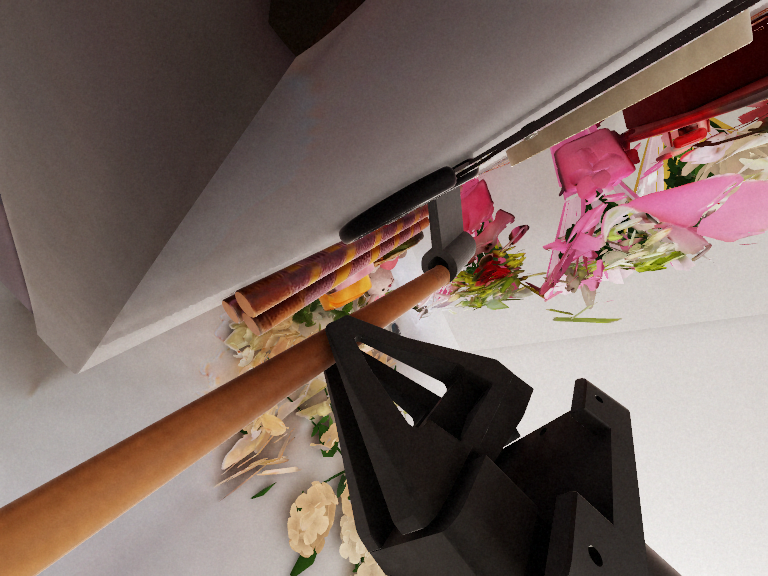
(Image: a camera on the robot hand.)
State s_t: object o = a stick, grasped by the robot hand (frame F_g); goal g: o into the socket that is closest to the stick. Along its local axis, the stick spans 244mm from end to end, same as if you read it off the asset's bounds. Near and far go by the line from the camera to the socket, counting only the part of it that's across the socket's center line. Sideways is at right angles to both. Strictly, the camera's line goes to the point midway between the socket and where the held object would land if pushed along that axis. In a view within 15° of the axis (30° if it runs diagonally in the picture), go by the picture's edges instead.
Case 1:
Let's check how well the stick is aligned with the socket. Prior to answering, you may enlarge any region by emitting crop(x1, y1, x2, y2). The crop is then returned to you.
crop(400, 220, 500, 320)
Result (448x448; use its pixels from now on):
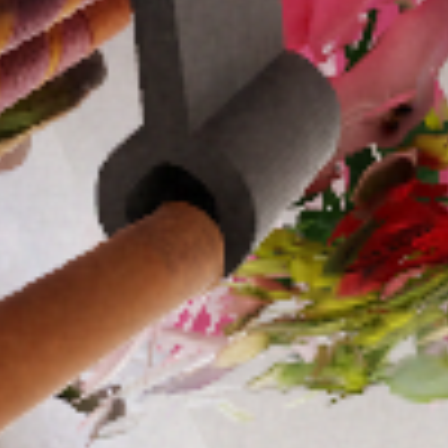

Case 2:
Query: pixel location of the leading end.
(183, 248)

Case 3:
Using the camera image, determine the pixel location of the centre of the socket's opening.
(172, 212)

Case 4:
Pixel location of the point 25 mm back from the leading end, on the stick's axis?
(120, 288)

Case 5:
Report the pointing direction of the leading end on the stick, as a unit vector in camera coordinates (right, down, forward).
[0.62, -0.32, 0.71]

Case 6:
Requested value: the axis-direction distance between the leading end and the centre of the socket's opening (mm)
8.7 mm

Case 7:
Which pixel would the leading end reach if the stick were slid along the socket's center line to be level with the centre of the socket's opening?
(200, 230)

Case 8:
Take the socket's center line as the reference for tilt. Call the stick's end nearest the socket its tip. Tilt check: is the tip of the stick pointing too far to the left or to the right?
right

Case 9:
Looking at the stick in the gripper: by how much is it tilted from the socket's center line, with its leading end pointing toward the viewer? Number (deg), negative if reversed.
-4

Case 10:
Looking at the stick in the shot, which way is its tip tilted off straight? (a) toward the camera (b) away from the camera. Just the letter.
b

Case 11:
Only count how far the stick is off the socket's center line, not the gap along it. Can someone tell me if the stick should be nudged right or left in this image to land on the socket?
It should be nudged left.

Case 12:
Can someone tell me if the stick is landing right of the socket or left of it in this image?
It's landing right of it.
